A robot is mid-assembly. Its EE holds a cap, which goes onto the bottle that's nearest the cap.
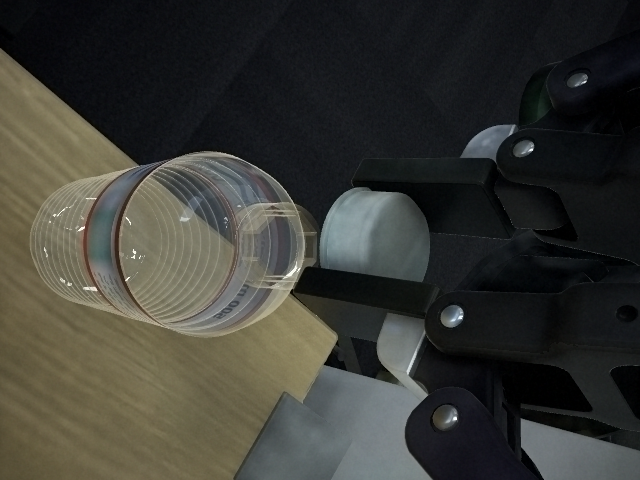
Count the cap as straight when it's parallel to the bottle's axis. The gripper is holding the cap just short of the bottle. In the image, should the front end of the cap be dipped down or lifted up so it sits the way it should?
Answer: down
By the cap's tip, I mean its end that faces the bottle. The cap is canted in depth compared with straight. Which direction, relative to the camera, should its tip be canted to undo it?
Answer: Away from the camera
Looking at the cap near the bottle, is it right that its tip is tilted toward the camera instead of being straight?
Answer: Yes
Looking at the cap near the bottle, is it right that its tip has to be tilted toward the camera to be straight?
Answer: No
